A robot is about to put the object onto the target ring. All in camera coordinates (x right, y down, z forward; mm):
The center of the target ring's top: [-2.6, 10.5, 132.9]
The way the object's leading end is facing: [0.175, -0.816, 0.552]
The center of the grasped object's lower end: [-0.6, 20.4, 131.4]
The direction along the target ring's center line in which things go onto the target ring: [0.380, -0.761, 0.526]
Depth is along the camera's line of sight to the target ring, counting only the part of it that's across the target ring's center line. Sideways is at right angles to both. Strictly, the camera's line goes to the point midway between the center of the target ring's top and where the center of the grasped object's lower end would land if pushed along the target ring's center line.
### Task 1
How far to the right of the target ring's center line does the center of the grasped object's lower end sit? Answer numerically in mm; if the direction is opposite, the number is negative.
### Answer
6
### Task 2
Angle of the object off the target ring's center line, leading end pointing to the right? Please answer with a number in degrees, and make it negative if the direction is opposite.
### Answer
-12
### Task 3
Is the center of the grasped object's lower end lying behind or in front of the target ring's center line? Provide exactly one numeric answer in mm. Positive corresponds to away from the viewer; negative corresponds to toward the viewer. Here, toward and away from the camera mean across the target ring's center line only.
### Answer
3
